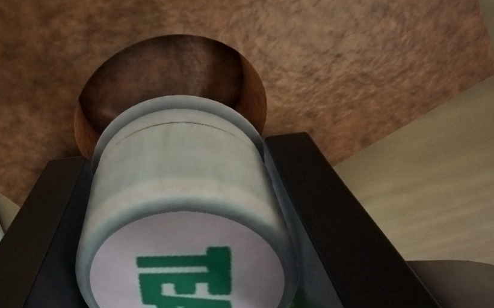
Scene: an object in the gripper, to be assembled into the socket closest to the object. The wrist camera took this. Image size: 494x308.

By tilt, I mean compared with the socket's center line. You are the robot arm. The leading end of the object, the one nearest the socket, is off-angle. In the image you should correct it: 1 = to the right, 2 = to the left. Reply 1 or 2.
2
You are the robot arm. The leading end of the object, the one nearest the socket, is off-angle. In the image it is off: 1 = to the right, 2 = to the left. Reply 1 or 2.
1
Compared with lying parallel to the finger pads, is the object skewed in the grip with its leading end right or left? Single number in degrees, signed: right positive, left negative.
-0.6
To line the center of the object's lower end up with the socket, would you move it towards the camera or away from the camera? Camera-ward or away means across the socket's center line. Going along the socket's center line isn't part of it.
towards
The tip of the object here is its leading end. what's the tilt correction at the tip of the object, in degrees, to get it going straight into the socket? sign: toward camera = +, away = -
+7.0°
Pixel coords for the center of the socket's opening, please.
(171, 124)
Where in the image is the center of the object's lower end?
(179, 173)
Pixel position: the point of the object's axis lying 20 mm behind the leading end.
(184, 262)
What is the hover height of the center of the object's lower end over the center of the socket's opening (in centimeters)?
0.8 cm
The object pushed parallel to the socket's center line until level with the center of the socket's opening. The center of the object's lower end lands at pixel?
(172, 147)
